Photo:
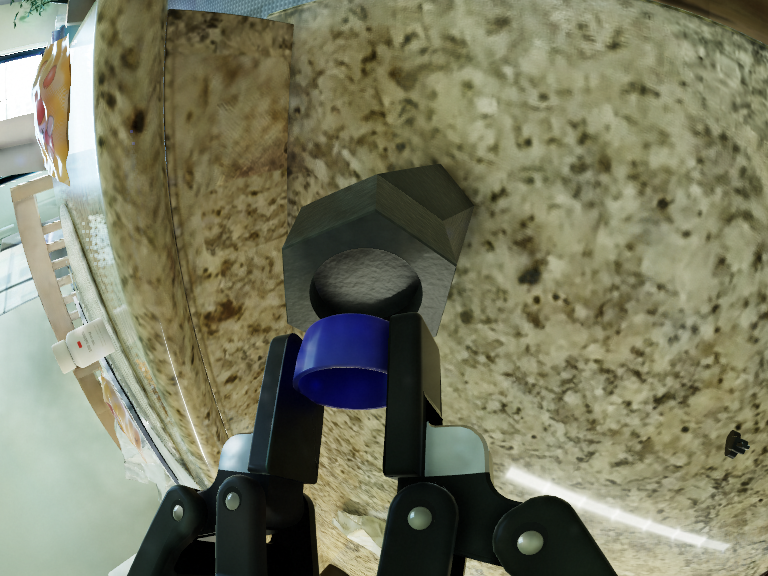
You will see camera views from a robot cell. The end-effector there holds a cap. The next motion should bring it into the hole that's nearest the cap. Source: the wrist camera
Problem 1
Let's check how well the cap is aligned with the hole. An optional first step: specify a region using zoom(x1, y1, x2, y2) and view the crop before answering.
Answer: zoom(220, 190, 490, 460)
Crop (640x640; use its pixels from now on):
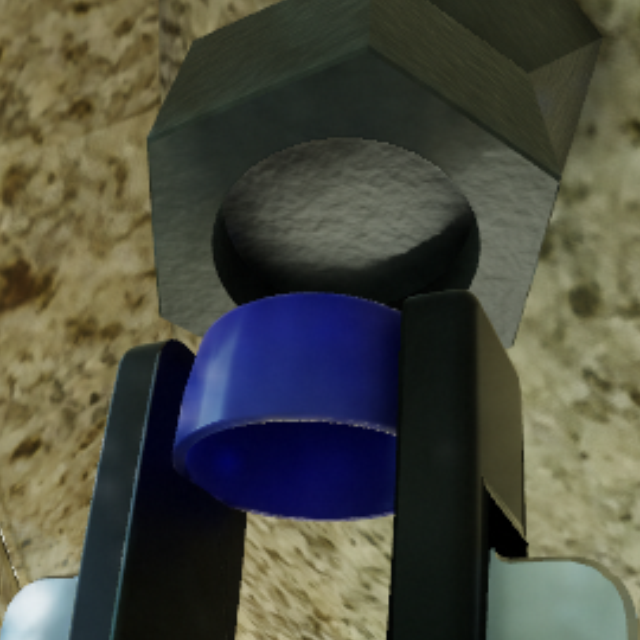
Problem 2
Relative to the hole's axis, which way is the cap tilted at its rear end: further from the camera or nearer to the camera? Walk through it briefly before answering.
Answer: Leading end at (322, 354)
10 mm back along its center line: (316, 434)
If it were straight, that would be at (317, 422)
The difference has a component of 14.6 px further from the camera
At about 5.82 px/mm, that's 14.6 / 5.82 = 2.5 mm
Its rear end leans asin(2.5 / 10) = 14° that way, so its leading end points nearer to the camera
Answer: further
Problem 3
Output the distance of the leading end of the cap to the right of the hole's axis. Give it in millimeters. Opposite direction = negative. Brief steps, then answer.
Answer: Leading end at (322, 354), hole at (345, 255)
Gap along the axis ≈ 17.9 mm
Pushed straight in, it lands at (330, 256)
Its miss has a component of 15.0 px to the left
Scale that way ≈ 7.66 px/mm
Offset = 15.0 / 7.66 = 2.0 mm
Answer: -2.0
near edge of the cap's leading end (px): (325, 285)
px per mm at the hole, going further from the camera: 6.0
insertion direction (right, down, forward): [0.00, -0.61, 0.80]
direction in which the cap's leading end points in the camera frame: [0.02, -0.79, 0.62]
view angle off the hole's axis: 39 degrees
